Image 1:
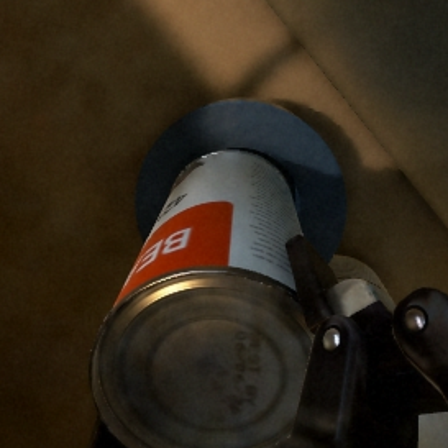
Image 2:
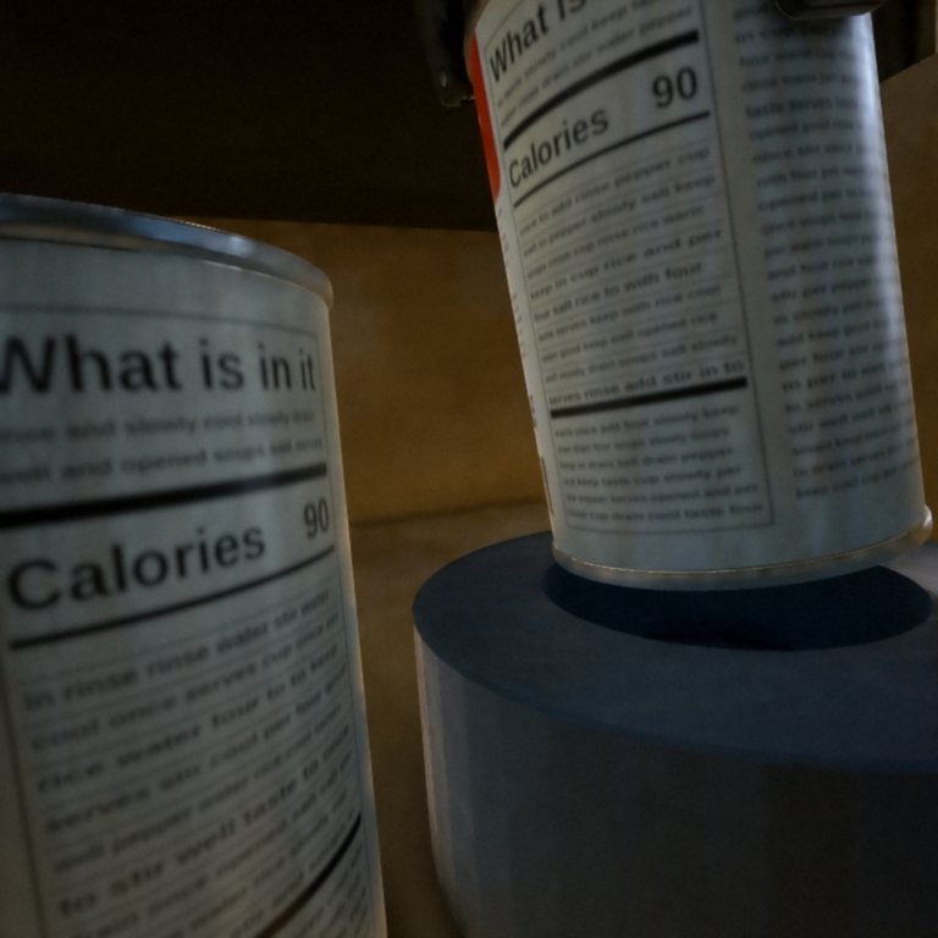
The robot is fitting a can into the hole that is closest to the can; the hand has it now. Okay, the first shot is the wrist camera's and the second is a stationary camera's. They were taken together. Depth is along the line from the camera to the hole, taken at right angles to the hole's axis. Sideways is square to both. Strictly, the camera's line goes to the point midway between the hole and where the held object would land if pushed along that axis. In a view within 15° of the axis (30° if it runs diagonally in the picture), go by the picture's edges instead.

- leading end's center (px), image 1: [231, 209]
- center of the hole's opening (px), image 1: [239, 207]
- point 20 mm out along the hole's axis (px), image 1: [237, 219]
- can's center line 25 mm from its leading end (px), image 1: [229, 231]
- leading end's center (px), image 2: [719, 531]
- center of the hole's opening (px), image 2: [712, 577]
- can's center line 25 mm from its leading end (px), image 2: [702, 422]
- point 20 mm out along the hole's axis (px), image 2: [710, 488]
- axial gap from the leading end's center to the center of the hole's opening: 9.6 mm
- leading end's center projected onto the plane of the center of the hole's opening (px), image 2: [720, 572]
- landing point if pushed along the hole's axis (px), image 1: [232, 204]
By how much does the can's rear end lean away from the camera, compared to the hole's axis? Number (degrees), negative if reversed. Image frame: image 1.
6
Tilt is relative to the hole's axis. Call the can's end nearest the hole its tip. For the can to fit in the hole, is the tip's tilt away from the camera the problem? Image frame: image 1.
No
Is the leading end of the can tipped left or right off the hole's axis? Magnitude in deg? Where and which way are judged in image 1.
3° left
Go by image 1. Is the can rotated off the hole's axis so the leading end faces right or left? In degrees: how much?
3° left
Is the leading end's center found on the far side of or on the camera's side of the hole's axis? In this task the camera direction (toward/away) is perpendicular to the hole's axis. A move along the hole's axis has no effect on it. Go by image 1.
camera's side
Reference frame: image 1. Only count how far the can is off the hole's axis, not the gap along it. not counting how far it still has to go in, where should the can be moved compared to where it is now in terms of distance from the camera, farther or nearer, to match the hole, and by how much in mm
farther, 1.2 mm
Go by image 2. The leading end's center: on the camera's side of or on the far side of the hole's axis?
far side
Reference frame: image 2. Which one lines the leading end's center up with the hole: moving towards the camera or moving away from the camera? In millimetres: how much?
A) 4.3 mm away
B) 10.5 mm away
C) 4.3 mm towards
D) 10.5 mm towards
C
